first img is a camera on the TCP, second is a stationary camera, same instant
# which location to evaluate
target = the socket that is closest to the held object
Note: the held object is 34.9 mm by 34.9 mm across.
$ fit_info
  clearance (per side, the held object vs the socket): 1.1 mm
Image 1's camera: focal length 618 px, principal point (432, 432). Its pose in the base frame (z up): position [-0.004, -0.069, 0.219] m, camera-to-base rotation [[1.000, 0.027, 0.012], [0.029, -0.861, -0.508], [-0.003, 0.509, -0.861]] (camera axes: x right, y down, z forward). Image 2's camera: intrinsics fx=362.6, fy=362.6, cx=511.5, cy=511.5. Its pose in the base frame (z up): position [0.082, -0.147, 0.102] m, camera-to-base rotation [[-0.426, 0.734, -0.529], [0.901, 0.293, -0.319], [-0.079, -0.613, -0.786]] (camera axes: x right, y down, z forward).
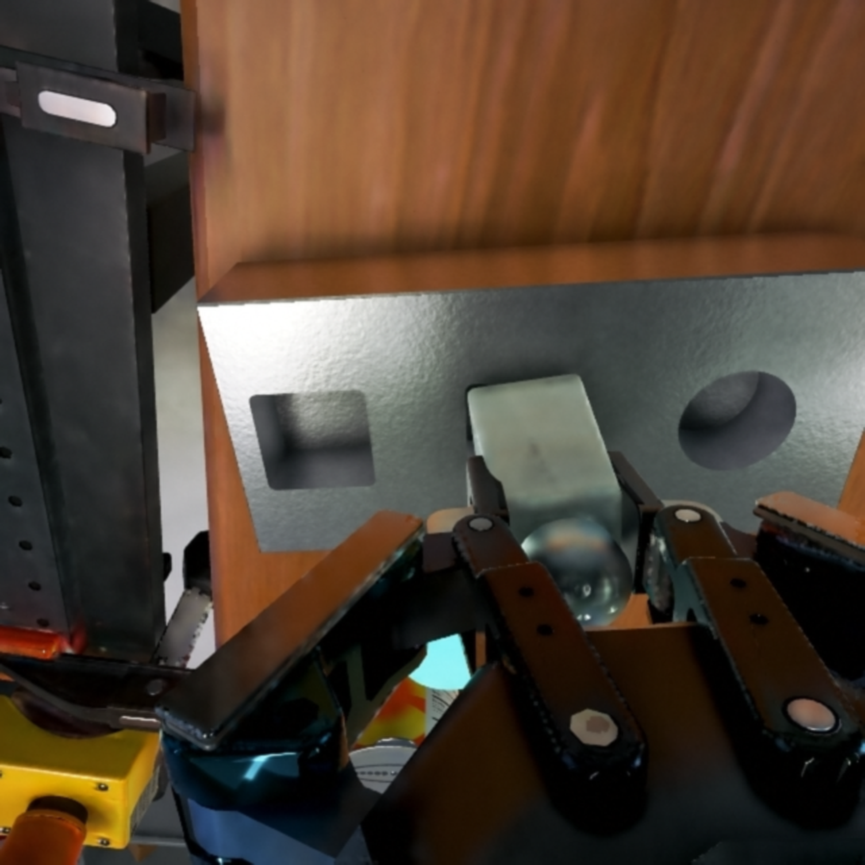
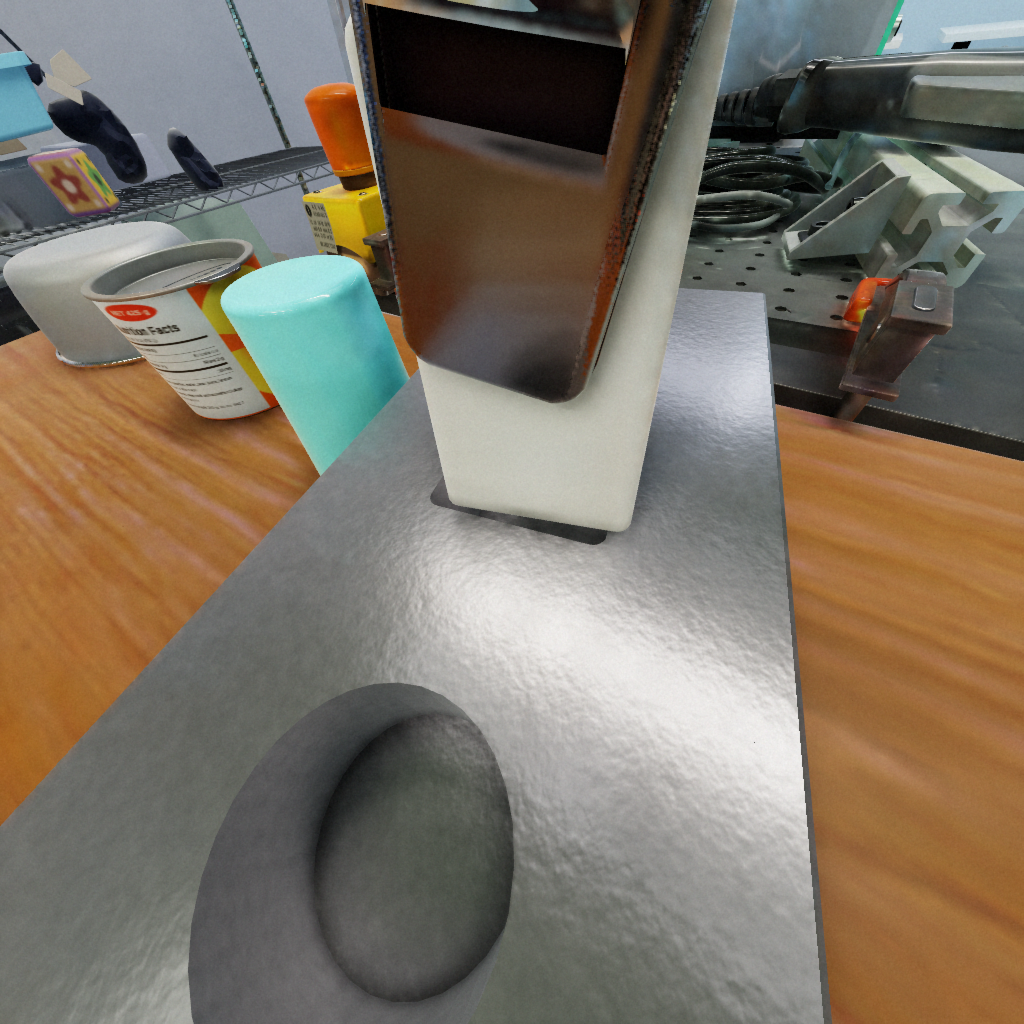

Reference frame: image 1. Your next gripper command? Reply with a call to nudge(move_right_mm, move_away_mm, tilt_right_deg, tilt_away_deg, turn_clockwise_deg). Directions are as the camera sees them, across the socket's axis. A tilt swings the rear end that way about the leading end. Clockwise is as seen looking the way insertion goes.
nudge(-1.5, 3.0, -1, 0, 5)
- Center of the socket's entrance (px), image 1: (523, 432)
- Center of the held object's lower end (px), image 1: (526, 428)
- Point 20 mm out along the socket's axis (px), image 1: (531, 467)
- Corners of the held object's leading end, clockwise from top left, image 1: (466, 387), (579, 371), (583, 465), (479, 480)
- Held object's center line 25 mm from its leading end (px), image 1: (540, 471)
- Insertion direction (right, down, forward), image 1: [0.00, -0.51, 0.86]
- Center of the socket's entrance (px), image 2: (537, 459)
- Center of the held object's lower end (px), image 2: (550, 455)
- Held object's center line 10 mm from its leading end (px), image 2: (550, 418)
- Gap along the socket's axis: 2.7 mm
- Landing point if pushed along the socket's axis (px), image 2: (550, 464)
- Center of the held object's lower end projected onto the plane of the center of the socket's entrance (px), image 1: (525, 424)

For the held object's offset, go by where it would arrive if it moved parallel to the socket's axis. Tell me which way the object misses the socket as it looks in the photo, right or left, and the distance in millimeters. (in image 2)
Right, 2.9 millimeters

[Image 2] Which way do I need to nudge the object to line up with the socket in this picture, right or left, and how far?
Left, 2.9 mm
